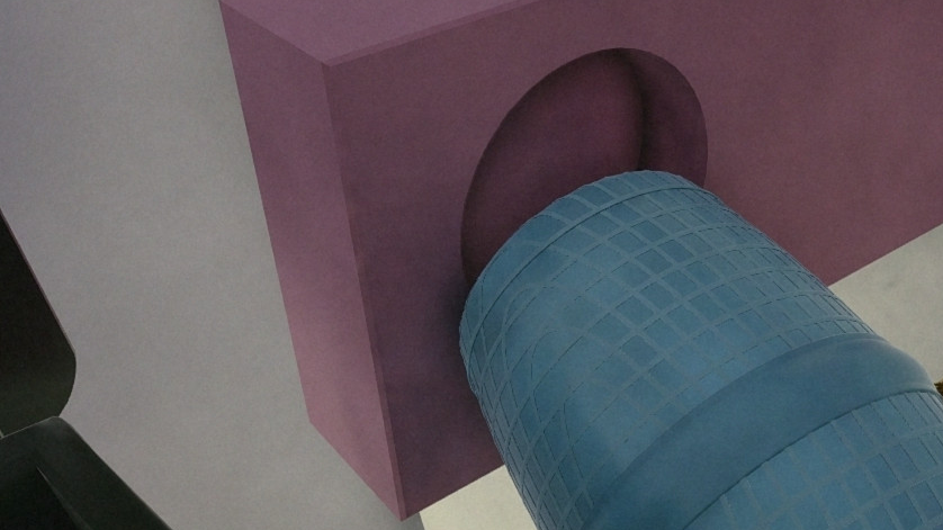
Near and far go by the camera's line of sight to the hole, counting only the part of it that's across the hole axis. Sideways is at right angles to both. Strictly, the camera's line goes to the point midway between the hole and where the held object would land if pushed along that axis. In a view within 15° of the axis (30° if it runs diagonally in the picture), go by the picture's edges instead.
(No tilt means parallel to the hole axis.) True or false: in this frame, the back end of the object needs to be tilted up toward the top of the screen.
True

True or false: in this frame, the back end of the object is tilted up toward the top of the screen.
False

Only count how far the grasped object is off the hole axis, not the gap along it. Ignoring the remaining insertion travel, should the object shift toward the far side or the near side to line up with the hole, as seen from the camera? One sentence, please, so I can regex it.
It should shift toward the far side.

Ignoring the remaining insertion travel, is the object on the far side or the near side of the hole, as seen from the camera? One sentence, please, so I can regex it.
It is on the near side.

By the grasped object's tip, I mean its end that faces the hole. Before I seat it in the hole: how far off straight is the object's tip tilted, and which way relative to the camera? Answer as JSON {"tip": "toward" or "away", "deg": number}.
{"tip": "toward", "deg": 9.2}

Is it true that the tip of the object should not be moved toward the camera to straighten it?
Yes

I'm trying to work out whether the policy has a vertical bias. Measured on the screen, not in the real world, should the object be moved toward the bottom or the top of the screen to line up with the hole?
Top

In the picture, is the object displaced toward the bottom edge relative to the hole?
Yes

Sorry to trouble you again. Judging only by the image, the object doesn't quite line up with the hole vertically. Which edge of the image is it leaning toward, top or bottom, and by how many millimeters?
Bottom, 8.6 mm
